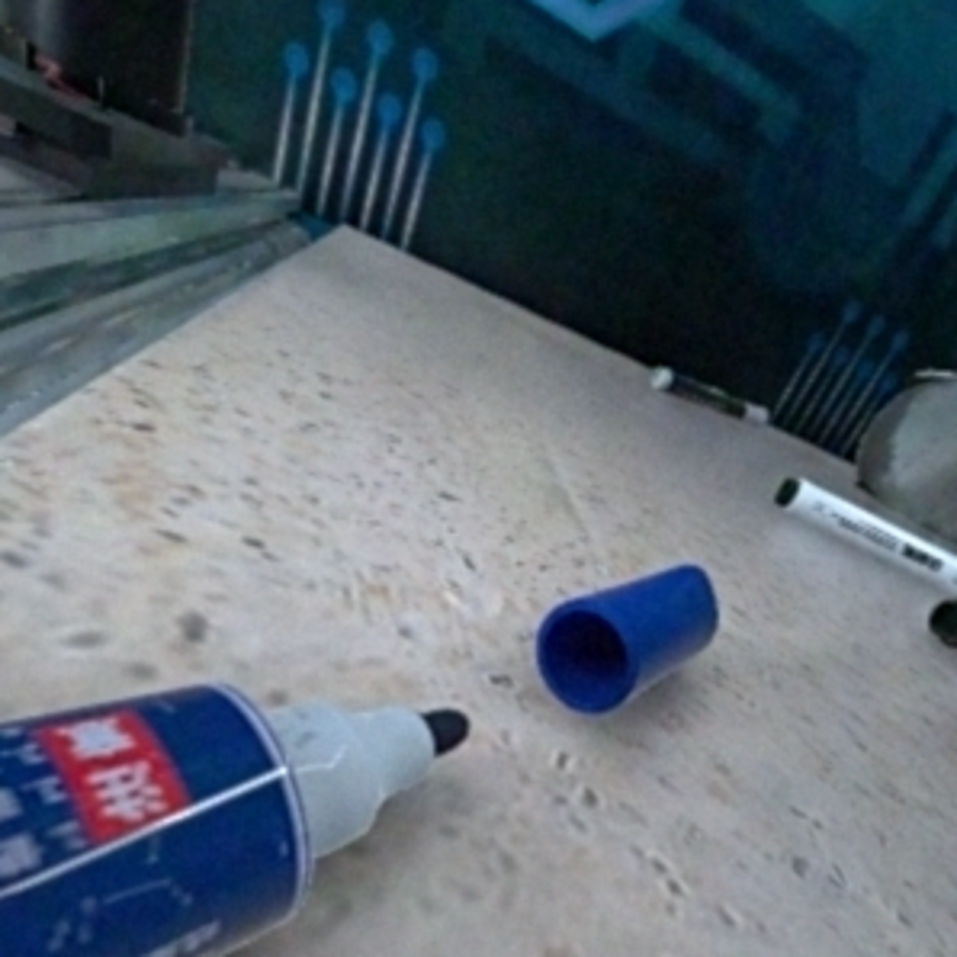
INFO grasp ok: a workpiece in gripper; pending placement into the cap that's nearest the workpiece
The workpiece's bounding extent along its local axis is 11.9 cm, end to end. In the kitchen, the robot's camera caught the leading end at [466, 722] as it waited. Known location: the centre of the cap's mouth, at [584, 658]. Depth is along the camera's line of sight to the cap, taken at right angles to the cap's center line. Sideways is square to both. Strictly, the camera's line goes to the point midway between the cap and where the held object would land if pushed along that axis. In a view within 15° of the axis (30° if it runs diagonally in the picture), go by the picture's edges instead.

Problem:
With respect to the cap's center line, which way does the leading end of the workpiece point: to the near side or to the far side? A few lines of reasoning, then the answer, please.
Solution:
Leading end at [466, 722]
30 mm back along its center line: [149, 835]
If it were straight, that would be at [171, 865]
The difference has a component of 10.3 px to the far side
At about 6.55 px/mm, that's 10.3 / 6.55 = 1.6 mm
Its back end leans asin(1.6 / 30) = 3° that way, so its leading end points to the near side
So: near side
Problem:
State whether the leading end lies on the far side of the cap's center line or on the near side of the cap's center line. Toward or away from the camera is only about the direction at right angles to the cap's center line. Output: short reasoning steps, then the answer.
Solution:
Leading end at [466, 722], cap at [584, 658]
Gap along the axis ≈ 22.7 mm
Pushed straight in, it lands at [575, 668]
Its miss has a component of 12.0 px to the far side
Scale that way ≈ 6.42 px/mm
Offset = 12.0 / 6.42 = 1.9 mm
So: far side
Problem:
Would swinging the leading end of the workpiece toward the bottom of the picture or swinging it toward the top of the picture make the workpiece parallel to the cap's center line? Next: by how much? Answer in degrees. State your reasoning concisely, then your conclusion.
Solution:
Leading end at [466, 722]
30 mm back along its center line: [149, 835]
If it were straight, that would be at [171, 865]
The difference has a component of 36.9 px toward the top of the picture
At about 15.21 px/mm, that's 36.9 / 15.21 = 2.4 mm
Its back end leans asin(2.4 / 30) = 5° that way, so its leading end points toward the bottom of the picture
So: up, 5°
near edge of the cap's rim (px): [622, 639]
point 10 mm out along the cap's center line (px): [542, 677]
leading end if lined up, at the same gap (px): [474, 709]
